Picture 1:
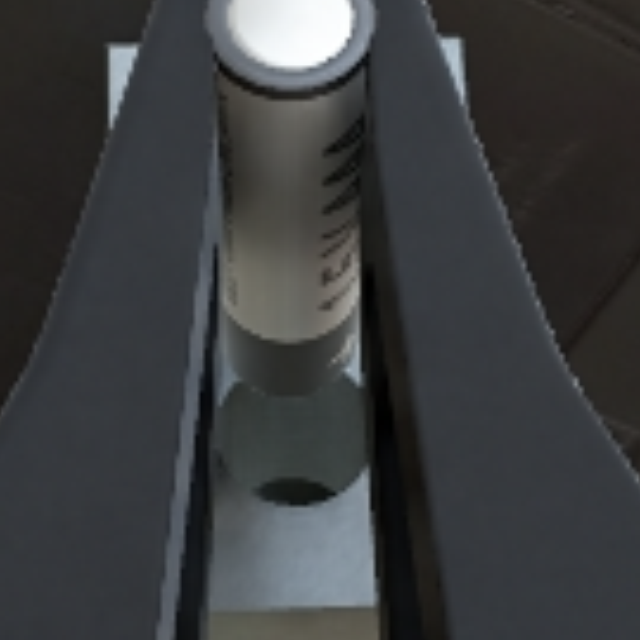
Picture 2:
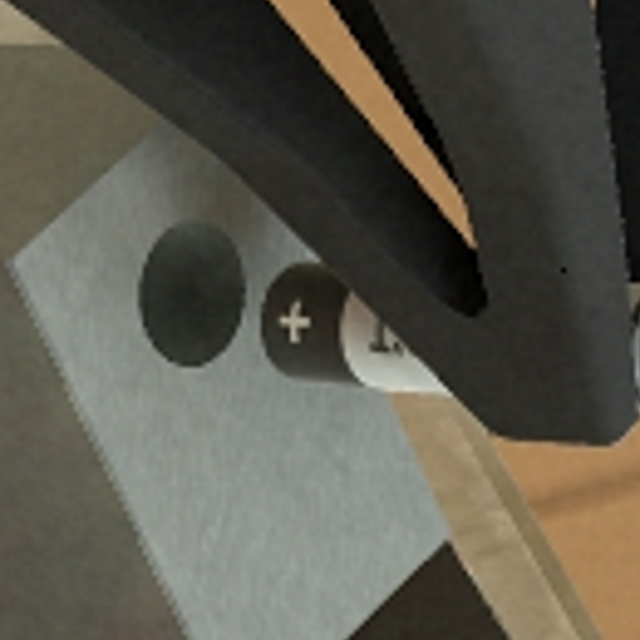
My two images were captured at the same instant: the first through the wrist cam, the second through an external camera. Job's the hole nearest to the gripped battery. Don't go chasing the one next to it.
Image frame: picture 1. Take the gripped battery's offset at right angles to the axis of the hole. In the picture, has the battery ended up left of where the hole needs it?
Yes

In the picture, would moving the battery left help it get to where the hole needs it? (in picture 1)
No

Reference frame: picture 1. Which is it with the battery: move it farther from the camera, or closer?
Move it closer to the camera, 2 mm.

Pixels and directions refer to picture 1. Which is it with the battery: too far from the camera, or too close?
Too far from the camera, 2 mm.
